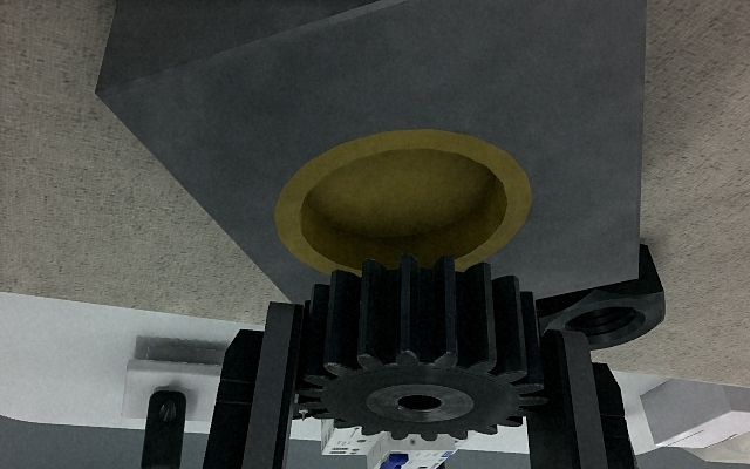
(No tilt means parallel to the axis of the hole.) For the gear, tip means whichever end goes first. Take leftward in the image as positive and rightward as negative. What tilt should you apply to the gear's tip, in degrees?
6°
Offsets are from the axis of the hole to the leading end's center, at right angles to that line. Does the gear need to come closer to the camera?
No.
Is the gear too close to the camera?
Yes.
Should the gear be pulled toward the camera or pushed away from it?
pushed
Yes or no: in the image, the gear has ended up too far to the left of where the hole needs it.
No
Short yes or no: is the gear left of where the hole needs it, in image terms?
No
